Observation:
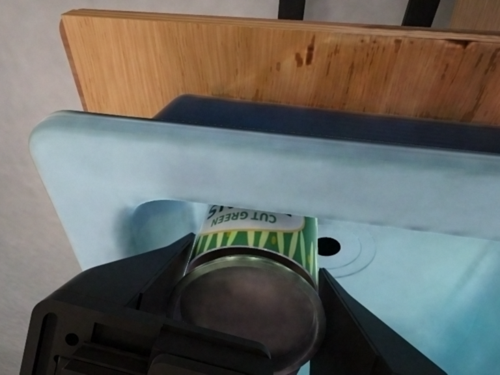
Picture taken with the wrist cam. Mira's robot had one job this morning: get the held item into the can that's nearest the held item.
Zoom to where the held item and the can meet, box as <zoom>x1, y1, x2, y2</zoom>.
<zoom>140, 140, 360, 360</zoom>
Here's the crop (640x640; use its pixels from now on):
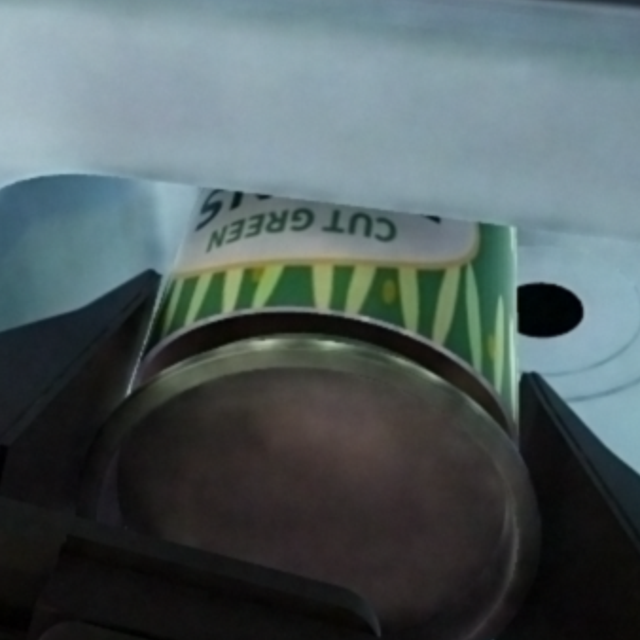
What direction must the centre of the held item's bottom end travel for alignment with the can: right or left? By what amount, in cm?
0.02 cm right
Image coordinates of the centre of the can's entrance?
(320, 436)
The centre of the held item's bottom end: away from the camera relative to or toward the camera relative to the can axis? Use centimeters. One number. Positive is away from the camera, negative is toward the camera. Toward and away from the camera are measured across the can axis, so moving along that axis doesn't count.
-0.11
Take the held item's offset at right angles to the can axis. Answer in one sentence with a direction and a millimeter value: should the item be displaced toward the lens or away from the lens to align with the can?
It should be displaced 1.1 mm away from the lens.
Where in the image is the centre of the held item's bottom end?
(310, 492)
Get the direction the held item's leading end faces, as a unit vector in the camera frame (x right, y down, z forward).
[0.07, -0.40, 0.91]
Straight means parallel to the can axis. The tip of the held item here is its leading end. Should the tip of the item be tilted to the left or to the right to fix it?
The tip should be tilted to the right.
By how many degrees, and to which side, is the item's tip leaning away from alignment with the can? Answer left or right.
2 degrees, left
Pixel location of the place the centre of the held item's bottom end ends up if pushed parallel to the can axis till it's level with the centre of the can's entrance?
(319, 432)
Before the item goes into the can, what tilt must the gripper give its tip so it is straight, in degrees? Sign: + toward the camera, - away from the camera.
+16°
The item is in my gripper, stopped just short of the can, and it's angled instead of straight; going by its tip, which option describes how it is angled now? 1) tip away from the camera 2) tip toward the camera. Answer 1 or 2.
1
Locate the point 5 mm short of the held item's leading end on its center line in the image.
(307, 517)
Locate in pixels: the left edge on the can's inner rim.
(135, 403)
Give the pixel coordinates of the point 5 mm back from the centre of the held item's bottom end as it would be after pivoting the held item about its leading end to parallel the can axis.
(304, 523)
